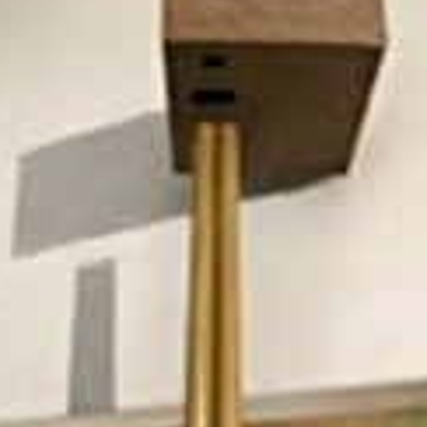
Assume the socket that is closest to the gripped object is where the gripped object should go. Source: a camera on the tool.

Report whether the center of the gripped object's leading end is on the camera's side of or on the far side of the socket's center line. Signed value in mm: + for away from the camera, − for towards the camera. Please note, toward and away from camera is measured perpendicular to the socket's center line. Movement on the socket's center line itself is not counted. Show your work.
Leading end at (216,127), socket at (213,97)
Gap along the axis ≈ 8.5 mm
Pushed straight in, it lands at (216,98)
Its miss has a component of 1.1 px away from the camera
Scale that way ≈ 2.02 px/mm
Offset = 1.1 / 2.02 = 0.5 mm
So: 0.5
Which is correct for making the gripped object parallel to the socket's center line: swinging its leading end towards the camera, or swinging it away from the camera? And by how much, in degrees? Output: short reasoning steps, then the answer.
If it were straight, the gripped object would be seen about 61° from end-on
It's seen about 62° from end-on
Its tail end leans 62 - 61 = 1° away from the camera, so its leading end points towards the camera
So: 1° away
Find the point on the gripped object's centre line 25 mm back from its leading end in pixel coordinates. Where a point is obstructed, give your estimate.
(215,218)
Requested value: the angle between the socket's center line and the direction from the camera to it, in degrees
59
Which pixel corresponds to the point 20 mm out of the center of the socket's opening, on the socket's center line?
(213,166)
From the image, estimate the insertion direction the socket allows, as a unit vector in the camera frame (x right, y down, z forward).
[0.00, -0.98, 0.21]
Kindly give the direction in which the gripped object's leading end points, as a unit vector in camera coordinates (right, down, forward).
[0.01, -0.98, 0.19]
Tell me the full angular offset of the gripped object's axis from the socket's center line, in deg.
1
